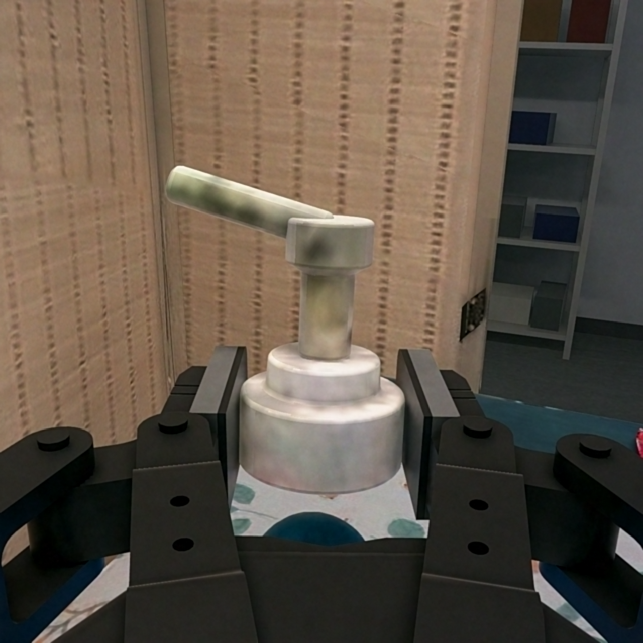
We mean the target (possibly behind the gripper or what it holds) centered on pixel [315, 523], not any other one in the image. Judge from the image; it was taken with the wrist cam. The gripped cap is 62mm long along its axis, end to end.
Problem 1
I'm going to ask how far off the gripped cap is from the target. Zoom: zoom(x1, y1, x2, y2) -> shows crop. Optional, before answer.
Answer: zoom(140, 270, 470, 600)
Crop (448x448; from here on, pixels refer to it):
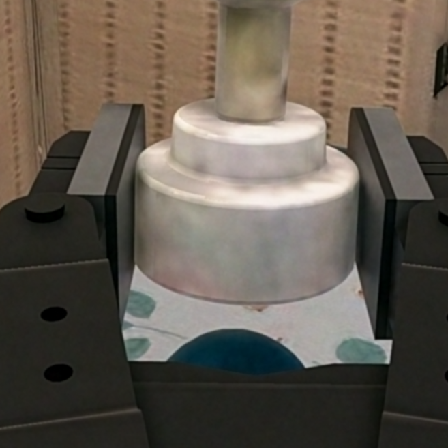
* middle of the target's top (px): [237, 344]
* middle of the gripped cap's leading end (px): [243, 256]
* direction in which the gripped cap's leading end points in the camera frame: [-0.05, 0.97, 0.23]
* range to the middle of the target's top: 16.3 cm
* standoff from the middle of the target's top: 13.6 mm
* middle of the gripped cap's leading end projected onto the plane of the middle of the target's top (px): [239, 329]
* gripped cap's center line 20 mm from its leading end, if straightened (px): [249, 143]
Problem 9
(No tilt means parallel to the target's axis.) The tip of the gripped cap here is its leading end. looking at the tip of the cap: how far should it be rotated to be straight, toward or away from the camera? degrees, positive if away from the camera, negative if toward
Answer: +4°
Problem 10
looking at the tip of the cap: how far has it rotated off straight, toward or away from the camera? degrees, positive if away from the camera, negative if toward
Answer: -4°
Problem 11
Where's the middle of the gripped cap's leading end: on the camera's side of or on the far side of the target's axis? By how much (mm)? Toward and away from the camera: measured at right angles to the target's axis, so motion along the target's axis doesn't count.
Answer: 4.4 mm to the far side
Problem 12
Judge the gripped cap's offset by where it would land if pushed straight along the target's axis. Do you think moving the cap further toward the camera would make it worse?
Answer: No
